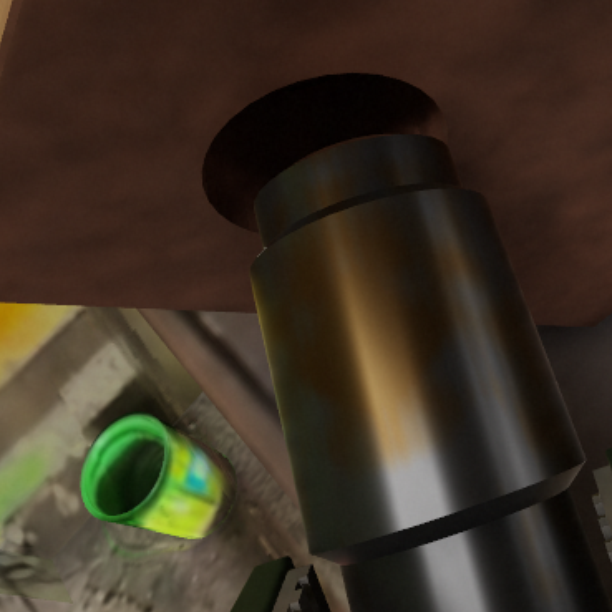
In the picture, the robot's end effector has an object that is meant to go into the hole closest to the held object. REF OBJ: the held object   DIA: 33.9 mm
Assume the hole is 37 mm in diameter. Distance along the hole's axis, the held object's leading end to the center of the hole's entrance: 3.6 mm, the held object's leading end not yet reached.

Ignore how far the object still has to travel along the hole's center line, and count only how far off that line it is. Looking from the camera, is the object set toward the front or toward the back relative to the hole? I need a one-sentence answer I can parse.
It is set toward the front.
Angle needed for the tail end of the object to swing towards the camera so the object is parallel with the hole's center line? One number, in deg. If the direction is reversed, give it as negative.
15.9
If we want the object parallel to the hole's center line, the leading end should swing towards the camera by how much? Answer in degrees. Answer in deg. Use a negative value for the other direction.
-15.9
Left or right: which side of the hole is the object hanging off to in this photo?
right
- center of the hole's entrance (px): (329, 164)
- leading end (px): (350, 170)
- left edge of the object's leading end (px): (258, 198)
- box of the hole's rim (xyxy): [201, 73, 447, 237]
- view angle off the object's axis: 68.8 deg
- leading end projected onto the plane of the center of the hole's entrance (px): (344, 152)
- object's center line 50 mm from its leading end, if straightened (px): (460, 557)
